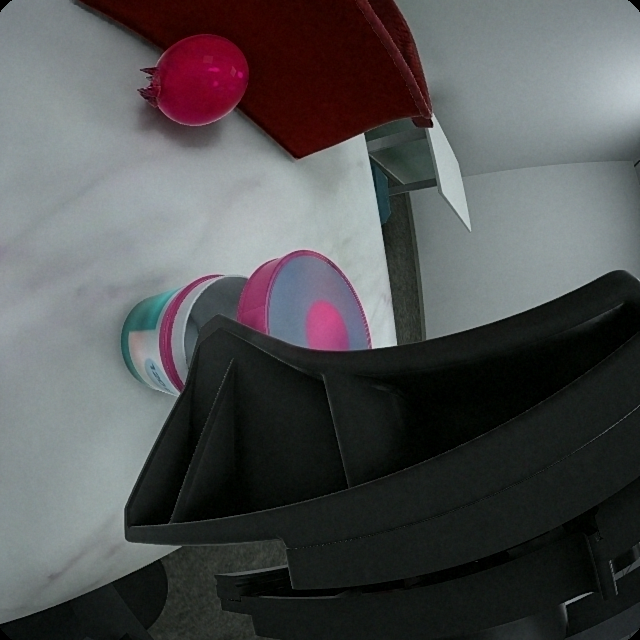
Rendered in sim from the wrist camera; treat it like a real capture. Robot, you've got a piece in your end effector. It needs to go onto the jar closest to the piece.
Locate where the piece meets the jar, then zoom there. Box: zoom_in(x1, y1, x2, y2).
zoom_in(110, 160, 400, 450)
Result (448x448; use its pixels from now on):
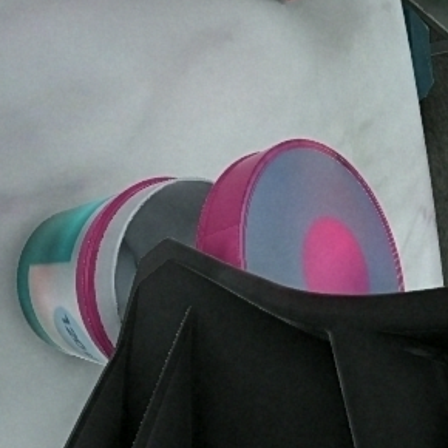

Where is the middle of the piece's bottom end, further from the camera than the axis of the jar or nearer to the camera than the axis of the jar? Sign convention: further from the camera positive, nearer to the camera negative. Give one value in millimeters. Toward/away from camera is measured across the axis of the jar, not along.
0.7

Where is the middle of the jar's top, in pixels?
(203, 281)

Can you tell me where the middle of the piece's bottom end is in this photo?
(301, 281)

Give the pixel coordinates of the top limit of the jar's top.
(204, 176)

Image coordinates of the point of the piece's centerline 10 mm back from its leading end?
(331, 274)

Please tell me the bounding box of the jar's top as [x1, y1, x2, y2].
[111, 175, 272, 387]

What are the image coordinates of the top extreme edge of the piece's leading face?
(283, 154)

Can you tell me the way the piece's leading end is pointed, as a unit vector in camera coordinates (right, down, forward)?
[-0.80, 0.22, 0.56]

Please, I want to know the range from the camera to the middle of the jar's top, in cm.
15.5 cm

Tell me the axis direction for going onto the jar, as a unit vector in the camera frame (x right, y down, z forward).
[-0.82, 0.05, 0.56]

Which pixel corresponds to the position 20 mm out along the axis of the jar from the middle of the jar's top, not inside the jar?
(248, 281)

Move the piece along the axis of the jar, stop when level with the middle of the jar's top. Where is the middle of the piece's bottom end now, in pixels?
(205, 281)

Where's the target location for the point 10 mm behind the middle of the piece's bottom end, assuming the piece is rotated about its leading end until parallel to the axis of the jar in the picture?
(332, 280)
